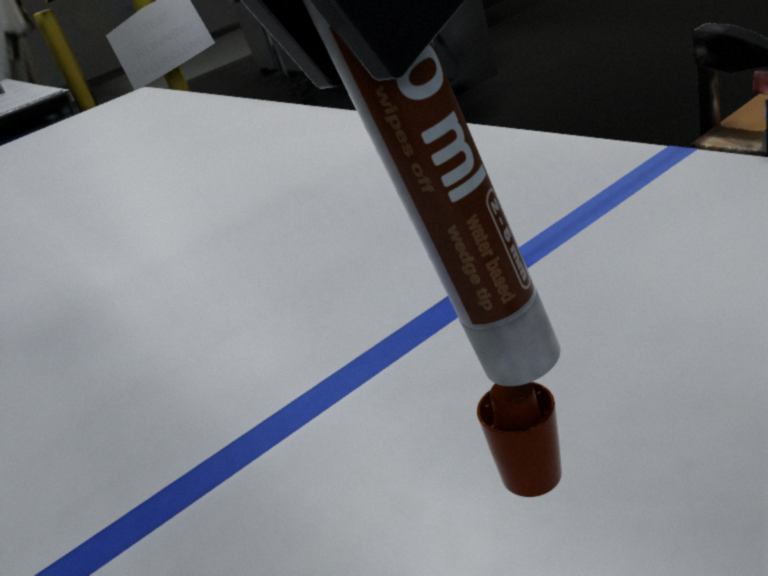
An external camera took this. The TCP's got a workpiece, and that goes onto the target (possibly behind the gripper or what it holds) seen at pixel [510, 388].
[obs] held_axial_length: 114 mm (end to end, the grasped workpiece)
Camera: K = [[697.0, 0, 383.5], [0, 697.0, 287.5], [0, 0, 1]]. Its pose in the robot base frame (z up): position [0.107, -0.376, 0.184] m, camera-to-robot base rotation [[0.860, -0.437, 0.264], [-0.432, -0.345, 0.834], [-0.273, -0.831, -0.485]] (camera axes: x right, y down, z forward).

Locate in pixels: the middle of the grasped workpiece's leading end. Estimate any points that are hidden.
(522, 359)
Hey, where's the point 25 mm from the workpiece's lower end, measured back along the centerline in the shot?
(481, 269)
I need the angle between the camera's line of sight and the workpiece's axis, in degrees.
54
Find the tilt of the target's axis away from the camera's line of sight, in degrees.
50
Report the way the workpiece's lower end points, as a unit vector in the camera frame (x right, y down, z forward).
[0.43, 0.79, 0.44]
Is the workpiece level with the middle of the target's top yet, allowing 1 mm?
No
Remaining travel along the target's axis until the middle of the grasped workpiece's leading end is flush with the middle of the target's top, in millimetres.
8 mm
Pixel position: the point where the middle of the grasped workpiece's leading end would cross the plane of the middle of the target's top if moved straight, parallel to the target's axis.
(528, 385)
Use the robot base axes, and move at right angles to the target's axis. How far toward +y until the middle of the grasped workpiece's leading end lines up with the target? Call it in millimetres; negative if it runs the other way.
2
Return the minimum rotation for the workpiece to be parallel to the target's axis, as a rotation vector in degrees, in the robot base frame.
[5, 8, 0]
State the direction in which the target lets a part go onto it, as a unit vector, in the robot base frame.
[0.00, 0.00, -1.00]
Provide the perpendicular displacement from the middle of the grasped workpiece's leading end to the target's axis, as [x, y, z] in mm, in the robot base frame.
[-3.4, 2.2, 0.0]
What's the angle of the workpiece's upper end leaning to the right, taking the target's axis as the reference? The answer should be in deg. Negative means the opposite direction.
-9
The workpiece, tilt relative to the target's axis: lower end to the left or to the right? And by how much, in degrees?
9° right
